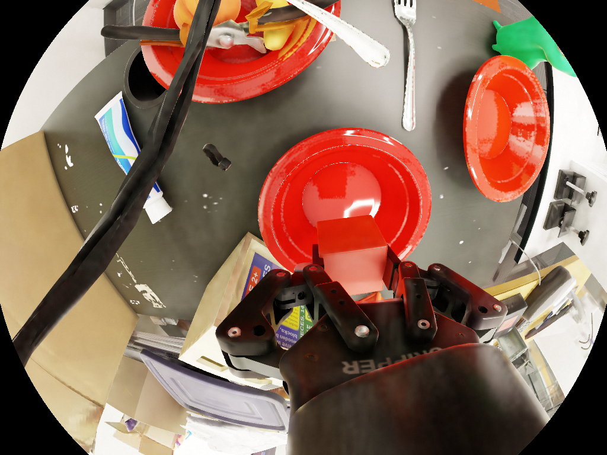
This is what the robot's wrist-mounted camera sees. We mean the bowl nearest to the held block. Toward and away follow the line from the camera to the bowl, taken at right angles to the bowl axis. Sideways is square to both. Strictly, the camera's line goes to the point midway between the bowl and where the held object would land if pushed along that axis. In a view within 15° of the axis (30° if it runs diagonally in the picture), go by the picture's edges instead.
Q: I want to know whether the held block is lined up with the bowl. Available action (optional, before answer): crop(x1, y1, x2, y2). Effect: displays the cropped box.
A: crop(180, 80, 460, 360)
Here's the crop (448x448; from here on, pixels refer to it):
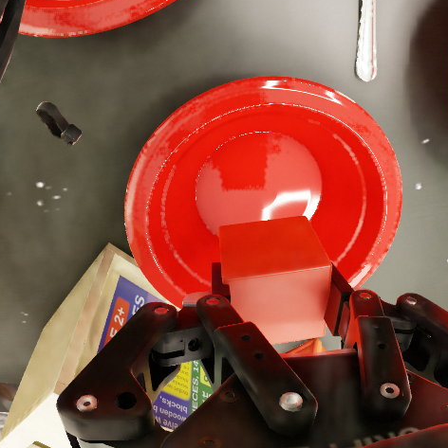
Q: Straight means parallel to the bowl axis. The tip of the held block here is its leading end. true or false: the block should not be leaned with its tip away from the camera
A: true
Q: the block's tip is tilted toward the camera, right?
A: no
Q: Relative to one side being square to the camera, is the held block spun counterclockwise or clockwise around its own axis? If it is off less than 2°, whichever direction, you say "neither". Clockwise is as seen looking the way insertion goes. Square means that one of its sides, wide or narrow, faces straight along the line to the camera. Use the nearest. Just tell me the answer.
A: clockwise
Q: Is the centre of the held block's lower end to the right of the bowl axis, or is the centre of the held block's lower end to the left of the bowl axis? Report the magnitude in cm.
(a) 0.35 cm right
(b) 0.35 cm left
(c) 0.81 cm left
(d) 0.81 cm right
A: c
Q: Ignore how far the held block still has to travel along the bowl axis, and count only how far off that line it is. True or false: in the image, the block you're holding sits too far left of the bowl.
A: True
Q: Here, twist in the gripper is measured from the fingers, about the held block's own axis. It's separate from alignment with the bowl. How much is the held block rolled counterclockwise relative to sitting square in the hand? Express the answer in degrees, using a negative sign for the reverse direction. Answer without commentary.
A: +7.7
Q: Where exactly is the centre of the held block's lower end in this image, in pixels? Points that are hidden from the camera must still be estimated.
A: [265, 255]
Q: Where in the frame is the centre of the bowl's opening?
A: [272, 229]
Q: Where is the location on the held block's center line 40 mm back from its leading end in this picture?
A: [277, 303]
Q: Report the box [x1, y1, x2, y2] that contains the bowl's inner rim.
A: [148, 105, 384, 316]
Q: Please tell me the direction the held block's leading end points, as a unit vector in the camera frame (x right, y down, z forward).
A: [0.01, -0.51, 0.86]
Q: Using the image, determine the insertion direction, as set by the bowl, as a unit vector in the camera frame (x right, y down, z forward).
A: [0.01, -0.54, 0.84]
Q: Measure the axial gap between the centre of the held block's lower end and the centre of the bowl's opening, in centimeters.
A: 2.03 cm
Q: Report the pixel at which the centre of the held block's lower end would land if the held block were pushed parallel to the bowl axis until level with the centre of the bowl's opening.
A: [259, 235]
